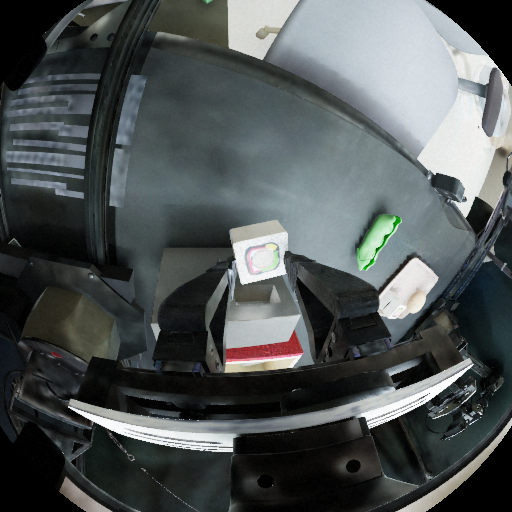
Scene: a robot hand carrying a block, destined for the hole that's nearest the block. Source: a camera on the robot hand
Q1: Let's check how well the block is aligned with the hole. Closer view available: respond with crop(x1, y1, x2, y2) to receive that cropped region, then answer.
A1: crop(190, 200, 310, 320)
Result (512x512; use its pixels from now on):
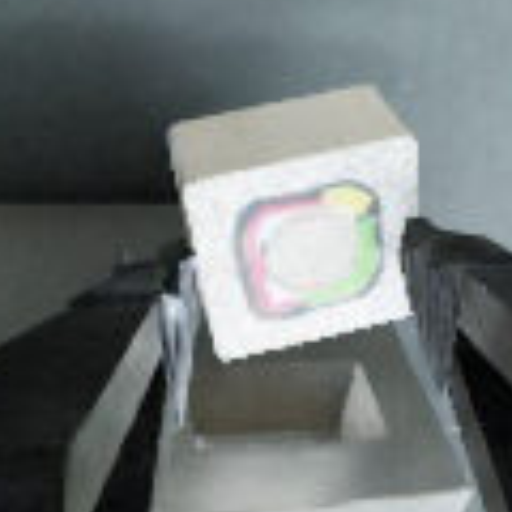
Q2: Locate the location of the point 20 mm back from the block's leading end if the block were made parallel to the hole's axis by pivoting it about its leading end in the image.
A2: [326, 213]
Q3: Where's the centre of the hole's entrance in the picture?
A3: [283, 402]
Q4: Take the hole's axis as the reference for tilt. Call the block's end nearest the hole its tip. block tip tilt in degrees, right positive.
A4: 14.4
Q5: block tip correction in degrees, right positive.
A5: -14.4
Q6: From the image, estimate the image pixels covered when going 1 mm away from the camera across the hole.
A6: 3.4
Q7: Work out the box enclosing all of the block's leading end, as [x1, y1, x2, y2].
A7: [199, 250, 420, 362]
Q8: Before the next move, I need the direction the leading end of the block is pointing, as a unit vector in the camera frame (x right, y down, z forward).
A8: [0.10, 0.81, 0.57]
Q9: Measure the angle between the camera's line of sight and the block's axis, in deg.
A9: 50.9°
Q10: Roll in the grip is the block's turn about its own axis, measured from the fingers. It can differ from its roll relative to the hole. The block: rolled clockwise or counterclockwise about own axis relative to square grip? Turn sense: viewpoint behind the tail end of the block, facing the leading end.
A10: counterclockwise
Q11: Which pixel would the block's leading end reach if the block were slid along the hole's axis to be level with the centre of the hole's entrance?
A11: [284, 402]
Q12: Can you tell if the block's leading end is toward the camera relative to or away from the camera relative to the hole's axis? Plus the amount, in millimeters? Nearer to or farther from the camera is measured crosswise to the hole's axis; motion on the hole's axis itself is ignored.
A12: toward, 0.1 mm
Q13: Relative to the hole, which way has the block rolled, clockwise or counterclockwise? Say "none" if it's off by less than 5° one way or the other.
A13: none
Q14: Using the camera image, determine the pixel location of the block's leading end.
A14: [306, 303]
